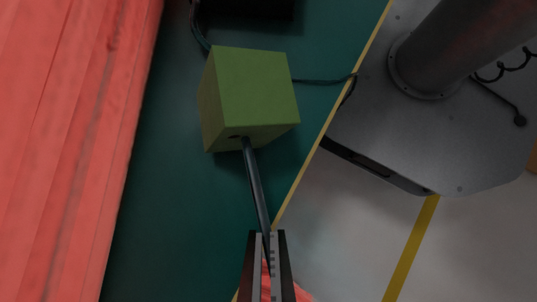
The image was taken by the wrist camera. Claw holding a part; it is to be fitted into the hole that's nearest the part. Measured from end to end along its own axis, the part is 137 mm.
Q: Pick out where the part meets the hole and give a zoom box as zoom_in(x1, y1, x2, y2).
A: zoom_in(200, 100, 300, 200)
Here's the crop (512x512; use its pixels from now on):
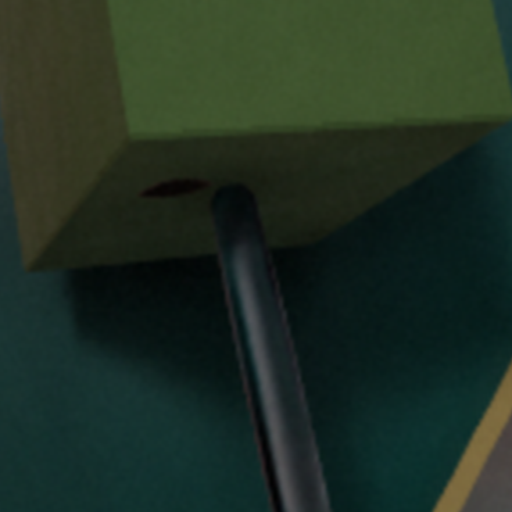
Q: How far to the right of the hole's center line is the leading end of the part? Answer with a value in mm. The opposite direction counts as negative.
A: +6.3
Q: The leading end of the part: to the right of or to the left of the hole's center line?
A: right
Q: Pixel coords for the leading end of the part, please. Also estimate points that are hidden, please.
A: (230, 188)
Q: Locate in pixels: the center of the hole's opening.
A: (174, 189)
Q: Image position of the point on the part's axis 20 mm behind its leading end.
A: (267, 354)
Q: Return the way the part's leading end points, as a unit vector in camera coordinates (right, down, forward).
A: [-0.23, -0.95, 0.23]
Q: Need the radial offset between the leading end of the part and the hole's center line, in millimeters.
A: 6.6 mm
